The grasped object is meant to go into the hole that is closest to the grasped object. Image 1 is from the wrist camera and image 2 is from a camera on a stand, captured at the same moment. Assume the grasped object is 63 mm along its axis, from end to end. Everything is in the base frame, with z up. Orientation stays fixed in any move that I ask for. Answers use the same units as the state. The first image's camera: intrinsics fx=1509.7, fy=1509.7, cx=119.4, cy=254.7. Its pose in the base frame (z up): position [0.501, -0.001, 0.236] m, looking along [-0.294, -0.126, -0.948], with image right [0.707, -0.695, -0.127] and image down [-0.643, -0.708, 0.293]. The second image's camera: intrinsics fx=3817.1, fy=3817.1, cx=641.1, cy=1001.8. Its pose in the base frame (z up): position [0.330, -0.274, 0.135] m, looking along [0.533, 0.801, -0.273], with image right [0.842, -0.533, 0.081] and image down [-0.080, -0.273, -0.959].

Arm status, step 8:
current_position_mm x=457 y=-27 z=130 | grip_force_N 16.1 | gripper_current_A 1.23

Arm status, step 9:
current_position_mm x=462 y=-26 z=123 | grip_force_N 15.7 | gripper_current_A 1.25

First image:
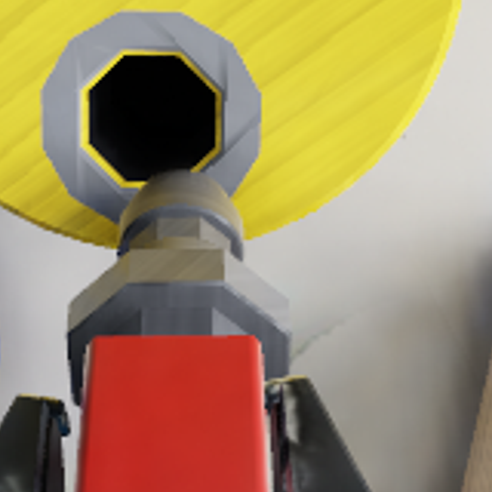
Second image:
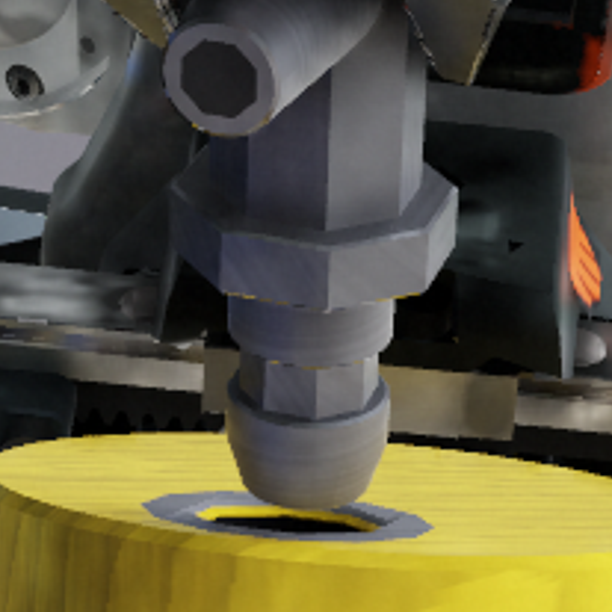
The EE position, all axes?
x=462 y=-26 z=123
